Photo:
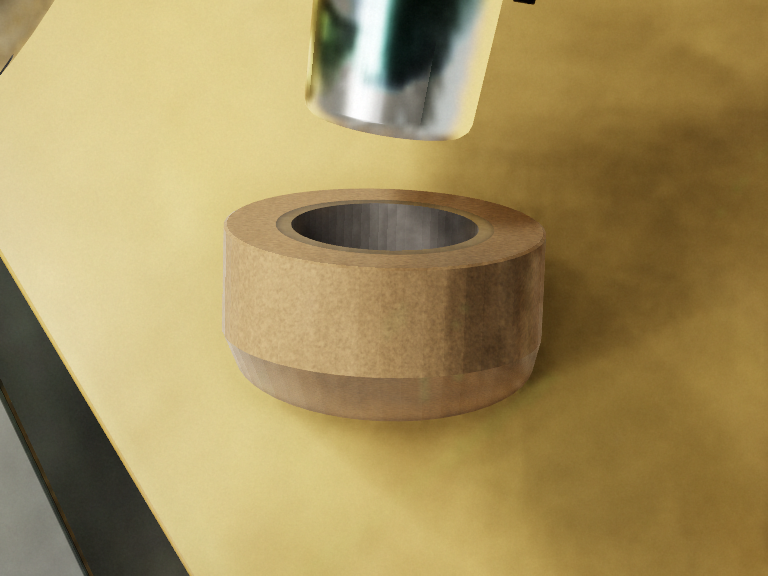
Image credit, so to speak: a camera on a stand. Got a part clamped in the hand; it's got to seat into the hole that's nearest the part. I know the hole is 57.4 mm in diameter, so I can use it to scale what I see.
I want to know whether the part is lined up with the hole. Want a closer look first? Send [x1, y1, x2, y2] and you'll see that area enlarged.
[180, 0, 590, 410]
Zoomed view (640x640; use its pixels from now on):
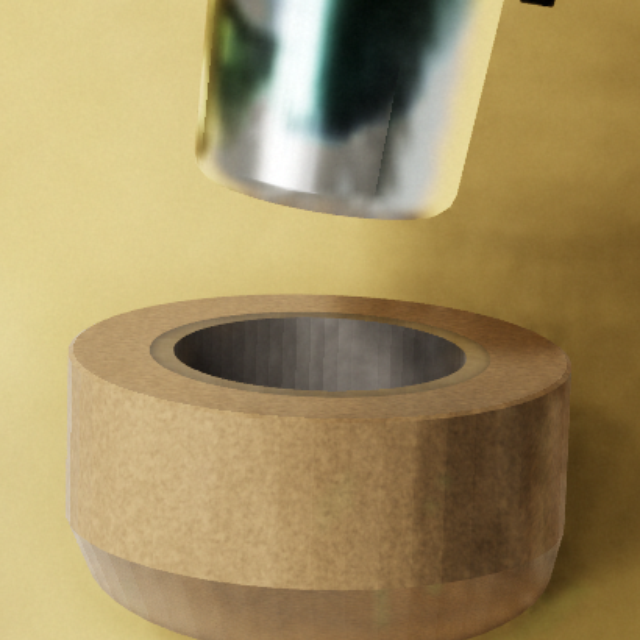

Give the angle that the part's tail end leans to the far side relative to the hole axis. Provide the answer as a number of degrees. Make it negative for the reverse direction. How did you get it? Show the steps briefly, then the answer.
Leading end at (321, 194)
30 mm back along its center line: (347, 42)
If it were straight, that would be at (326, 41)
The difference has a component of 1.3 px to the far side
At about 0.95 px/mm, that's 1.3 / 0.95 = 1.4 mm
Its tail end leans asin(1.4 / 30) = 3° that way, so its leading end points to the near side
Answer: 3

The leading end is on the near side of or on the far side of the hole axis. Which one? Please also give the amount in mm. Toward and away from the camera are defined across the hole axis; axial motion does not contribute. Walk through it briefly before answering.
Leading end at (321, 194), hole at (320, 353)
Gap along the axis ≈ 31.8 mm
Pushed straight in, it lands at (316, 352)
Its miss has a component of 0.3 px to the far side
Scale that way ≈ 1.27 px/mm
Offset = 0.3 / 1.27 = 0.2 mm
Answer: 0.2 mm to the far side

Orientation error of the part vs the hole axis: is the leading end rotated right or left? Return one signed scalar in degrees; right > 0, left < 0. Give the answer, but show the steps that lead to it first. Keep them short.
Leading end at (321, 194)
30 mm back along its center line: (347, 42)
If it were straight, that would be at (326, 41)
The difference has a component of 20.4 px right
At about 5.2 px/mm, that's 20.4 / 5.2 = 3.9 mm
Its tail end leans asin(3.9 / 30) = 7° that way, so its leading end points left
Answer: -7
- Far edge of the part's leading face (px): (321, 173)
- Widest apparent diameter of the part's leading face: 248 px
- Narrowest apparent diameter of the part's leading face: 42 px
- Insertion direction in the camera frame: [-0.03, 0.96, 0.27]
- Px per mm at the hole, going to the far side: 1.3
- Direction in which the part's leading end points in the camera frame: [-0.16, 0.96, 0.23]
